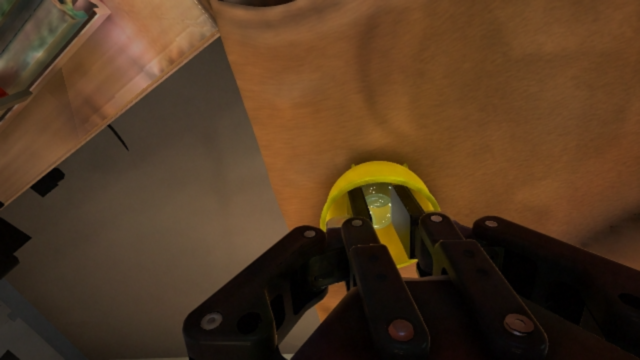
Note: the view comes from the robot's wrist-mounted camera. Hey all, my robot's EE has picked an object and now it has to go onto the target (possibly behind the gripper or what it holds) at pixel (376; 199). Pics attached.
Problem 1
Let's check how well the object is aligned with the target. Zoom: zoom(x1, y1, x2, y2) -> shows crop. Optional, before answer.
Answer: zoom(320, 160, 420, 260)
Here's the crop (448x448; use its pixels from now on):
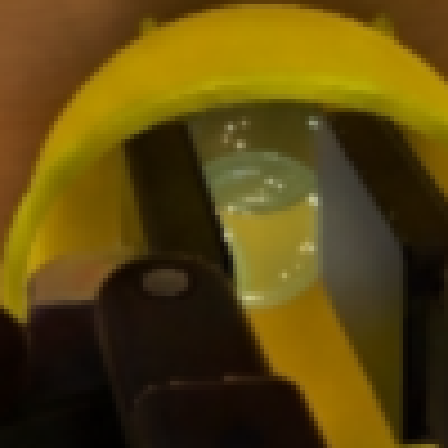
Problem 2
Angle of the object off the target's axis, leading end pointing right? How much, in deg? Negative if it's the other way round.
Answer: -8
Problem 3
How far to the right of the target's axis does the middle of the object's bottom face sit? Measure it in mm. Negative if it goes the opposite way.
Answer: -1.5
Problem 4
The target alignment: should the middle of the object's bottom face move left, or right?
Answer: right
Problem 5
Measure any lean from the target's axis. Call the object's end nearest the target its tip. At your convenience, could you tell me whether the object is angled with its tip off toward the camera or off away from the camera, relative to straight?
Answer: Away
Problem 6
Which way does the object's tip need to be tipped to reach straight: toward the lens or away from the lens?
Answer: Toward the lens, by 10°.
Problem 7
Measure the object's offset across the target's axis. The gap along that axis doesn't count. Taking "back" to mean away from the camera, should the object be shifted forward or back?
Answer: forward
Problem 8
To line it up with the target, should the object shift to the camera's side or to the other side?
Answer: the camera's side
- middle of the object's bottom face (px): (246, 221)
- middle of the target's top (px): (254, 175)
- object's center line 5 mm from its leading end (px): (254, 240)
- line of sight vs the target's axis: 36°
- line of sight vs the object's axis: 29°
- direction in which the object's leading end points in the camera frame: [-0.03, -0.36, 0.93]
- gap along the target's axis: 5.6 mm
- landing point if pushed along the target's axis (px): (243, 194)
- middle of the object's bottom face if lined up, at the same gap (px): (256, 202)
